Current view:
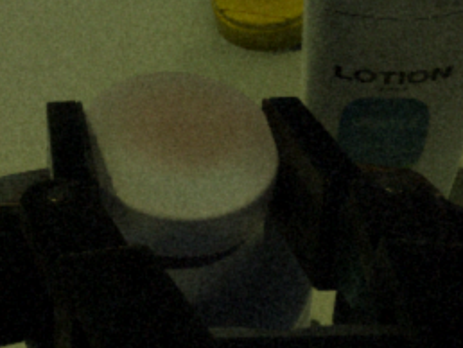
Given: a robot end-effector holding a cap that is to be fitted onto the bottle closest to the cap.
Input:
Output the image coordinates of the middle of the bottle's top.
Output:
(177, 195)
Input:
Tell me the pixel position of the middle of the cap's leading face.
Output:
(172, 177)
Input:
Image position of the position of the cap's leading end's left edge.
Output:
(75, 179)
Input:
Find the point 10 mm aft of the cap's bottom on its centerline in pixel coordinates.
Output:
(176, 144)
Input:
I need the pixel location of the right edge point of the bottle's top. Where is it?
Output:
(261, 183)
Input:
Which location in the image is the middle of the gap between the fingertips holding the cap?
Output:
(167, 142)
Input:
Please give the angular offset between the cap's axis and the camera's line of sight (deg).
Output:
40.5°
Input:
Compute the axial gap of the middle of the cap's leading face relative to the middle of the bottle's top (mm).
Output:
6.8 mm
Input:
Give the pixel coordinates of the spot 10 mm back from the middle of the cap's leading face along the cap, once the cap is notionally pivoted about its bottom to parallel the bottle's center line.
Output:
(167, 149)
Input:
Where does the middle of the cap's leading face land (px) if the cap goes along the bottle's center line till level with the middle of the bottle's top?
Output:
(175, 194)
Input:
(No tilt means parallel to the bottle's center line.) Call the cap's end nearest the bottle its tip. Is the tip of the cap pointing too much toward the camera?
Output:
Yes
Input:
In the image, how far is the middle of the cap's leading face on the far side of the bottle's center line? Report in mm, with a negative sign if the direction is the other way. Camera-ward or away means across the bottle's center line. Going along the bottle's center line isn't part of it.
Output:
0.1
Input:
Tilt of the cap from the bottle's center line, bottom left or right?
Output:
left
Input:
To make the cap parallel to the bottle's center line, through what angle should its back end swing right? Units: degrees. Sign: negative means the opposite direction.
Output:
-11.2
